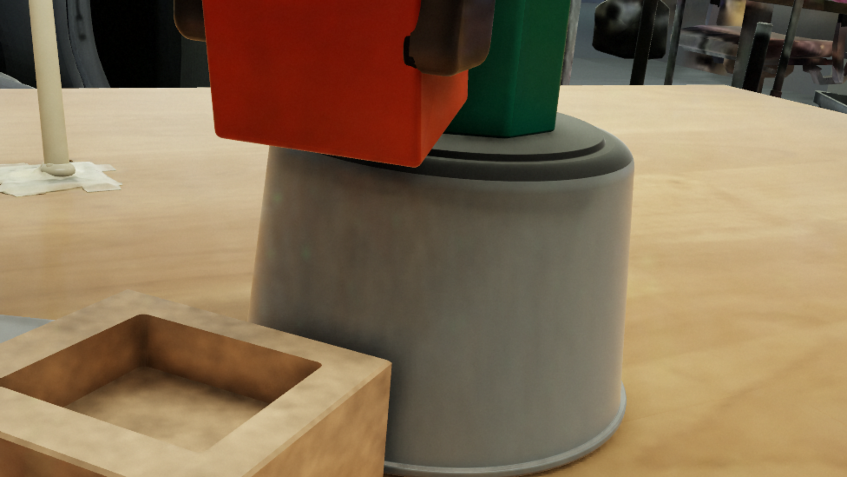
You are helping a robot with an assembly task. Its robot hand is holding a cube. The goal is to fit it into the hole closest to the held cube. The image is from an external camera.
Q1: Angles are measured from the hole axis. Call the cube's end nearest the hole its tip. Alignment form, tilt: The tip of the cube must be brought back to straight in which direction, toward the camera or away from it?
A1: The tip must be brought back 11° toward the camera.
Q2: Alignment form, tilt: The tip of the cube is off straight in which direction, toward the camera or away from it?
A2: The tip is off straight by 11° away from the camera.
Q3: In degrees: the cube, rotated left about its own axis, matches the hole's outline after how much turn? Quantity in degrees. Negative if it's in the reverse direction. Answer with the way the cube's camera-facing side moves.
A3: 8
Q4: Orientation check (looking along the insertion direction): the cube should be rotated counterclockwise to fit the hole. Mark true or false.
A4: False
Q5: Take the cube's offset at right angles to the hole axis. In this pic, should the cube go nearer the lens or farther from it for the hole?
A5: Nearer
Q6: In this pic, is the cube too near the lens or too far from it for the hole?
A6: Too far
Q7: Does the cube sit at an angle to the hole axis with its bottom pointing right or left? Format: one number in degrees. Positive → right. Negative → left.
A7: 6
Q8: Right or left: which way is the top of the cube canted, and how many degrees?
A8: Left, 6 degrees
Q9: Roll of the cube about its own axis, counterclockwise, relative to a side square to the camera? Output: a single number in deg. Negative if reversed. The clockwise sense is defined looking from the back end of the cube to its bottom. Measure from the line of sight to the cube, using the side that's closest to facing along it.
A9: -22
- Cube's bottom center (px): (348, 120)
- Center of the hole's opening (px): (167, 373)
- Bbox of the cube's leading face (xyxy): [212, 78, 470, 172]
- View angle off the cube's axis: 67 degrees
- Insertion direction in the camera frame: [-0.09, 0.94, 0.32]
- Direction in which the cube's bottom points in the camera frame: [-0.02, 0.86, 0.51]
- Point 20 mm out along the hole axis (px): (167, 255)
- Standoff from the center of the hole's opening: 41 mm
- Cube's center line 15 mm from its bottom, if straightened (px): (353, 26)
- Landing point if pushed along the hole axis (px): (334, 349)
